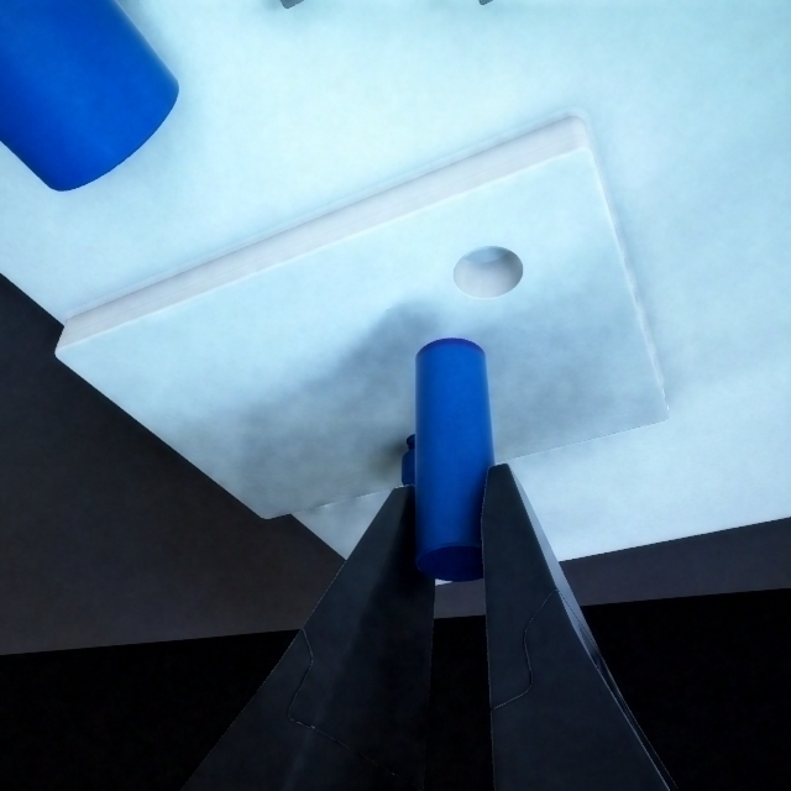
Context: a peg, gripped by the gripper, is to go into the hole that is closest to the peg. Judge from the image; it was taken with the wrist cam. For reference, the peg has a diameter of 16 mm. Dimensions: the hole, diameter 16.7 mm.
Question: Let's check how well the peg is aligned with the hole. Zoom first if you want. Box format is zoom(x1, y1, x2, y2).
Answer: zoom(160, 150, 640, 630)
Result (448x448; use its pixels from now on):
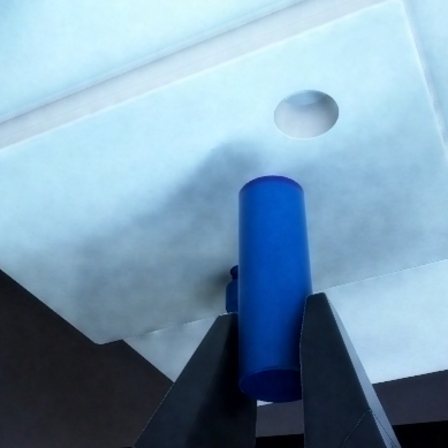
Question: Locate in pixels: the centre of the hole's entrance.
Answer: (306,115)
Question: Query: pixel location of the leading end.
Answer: (271,196)
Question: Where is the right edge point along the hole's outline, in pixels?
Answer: (338,112)
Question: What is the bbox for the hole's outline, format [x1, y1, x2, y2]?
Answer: [274, 90, 337, 139]
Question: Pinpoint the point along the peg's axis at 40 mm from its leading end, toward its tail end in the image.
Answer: (277,345)
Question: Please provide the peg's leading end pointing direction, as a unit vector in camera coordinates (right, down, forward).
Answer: [0.01, -0.79, 0.62]
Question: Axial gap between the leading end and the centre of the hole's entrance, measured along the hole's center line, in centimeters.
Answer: 2.58 cm
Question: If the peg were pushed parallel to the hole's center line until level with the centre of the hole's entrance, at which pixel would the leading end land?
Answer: (266,122)
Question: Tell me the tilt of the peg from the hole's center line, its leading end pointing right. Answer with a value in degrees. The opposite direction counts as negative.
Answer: 0.8
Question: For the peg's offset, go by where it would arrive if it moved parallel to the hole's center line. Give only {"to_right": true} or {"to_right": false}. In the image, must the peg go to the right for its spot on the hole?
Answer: {"to_right": true}
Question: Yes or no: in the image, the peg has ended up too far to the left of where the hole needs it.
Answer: Yes
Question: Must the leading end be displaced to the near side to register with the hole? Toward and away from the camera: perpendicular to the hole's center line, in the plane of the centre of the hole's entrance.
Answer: yes
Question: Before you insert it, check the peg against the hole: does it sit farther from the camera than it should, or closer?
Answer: Farther
